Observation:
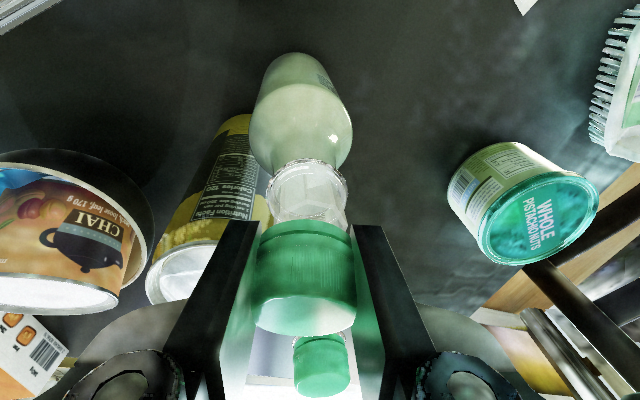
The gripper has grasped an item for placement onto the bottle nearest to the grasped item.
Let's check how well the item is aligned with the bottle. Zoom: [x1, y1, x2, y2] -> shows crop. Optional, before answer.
[210, 170, 390, 350]
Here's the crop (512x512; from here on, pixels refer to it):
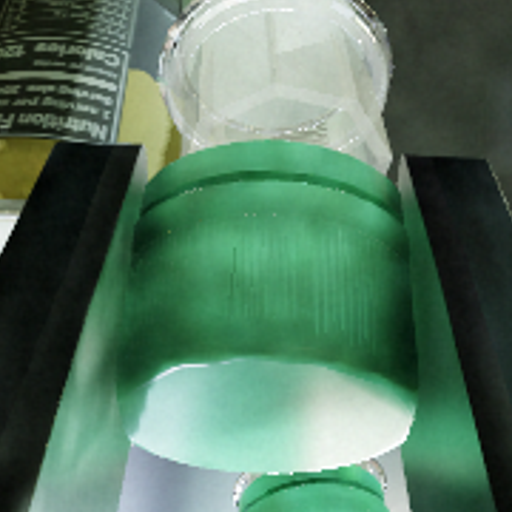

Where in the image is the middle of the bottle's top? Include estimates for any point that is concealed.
(286, 171)

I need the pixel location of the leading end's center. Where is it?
(272, 224)

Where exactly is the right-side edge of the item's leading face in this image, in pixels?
(409, 222)

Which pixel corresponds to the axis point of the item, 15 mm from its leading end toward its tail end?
(266, 383)

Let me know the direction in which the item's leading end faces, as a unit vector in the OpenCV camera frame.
[0.00, -0.73, 0.68]

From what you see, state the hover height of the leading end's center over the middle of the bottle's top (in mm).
6.9 mm

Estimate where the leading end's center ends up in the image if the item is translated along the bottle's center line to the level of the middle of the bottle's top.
(268, 175)

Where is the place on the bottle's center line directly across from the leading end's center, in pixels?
(291, 220)

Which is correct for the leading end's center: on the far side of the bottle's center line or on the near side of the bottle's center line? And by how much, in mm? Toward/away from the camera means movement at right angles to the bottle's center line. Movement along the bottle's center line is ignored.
Far side, 0.3 mm

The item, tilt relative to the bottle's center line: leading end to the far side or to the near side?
Near side

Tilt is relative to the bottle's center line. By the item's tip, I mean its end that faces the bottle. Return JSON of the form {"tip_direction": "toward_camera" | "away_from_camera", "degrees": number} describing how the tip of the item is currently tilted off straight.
{"tip_direction": "toward_camera", "degrees": 13}

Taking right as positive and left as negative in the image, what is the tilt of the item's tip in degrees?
5°
